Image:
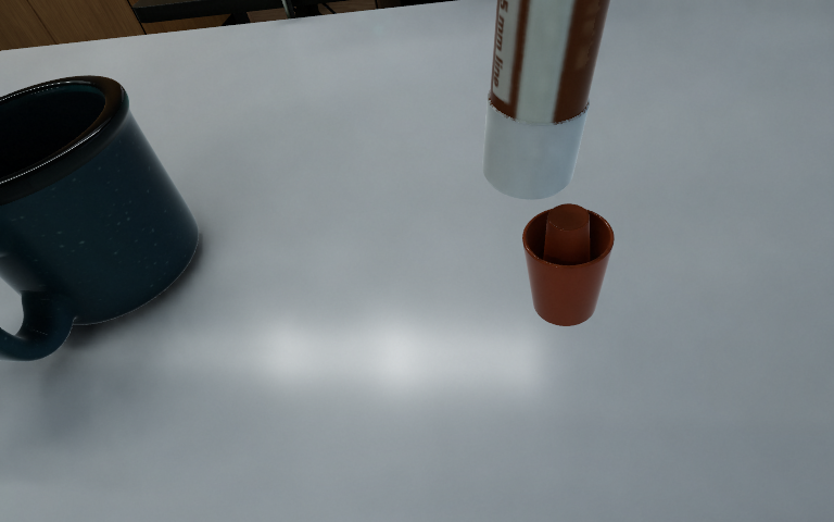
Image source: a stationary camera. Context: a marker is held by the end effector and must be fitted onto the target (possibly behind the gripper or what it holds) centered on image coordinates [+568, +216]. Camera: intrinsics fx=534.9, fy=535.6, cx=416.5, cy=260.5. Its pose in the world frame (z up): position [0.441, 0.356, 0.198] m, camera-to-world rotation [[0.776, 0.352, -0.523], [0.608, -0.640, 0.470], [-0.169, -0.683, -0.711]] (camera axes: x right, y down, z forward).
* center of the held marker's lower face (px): [526, 172]
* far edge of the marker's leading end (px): [527, 147]
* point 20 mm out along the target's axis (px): [571, 133]
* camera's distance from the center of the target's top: 11.5 cm
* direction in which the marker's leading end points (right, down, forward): [0.03, 0.68, 0.73]
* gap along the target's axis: 10 mm
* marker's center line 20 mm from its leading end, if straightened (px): [523, 80]
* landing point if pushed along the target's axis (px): [527, 210]
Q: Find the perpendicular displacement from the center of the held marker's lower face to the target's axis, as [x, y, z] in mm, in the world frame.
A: [8.2, 2.1, 0.0]
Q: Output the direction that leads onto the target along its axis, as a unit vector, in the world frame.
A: [0.00, 0.00, -1.00]
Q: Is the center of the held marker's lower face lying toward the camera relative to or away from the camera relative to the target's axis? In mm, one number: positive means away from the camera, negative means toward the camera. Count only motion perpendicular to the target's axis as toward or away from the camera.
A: 2
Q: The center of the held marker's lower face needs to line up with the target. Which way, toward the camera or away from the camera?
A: toward
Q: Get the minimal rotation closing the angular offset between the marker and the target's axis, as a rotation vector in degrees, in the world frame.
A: [4, -7, 0]
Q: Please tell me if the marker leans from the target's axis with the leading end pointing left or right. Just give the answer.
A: left
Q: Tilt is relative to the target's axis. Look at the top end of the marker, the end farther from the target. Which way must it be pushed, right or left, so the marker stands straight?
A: Left
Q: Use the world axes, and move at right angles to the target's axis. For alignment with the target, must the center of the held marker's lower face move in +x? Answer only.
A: yes
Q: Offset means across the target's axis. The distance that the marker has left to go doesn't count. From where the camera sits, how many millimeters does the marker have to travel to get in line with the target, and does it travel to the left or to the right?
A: 8 mm, to the right
